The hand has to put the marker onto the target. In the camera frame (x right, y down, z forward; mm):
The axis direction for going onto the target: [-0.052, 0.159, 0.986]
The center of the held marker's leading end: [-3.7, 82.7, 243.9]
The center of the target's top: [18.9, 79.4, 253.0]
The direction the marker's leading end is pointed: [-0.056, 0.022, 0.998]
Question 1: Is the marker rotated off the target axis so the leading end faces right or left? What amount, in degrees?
0°
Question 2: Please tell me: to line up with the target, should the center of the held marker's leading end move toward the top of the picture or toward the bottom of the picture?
up
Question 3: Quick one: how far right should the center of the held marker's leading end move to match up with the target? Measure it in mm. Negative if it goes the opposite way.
22.9
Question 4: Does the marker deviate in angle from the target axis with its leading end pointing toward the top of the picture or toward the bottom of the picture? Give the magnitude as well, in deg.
8° up
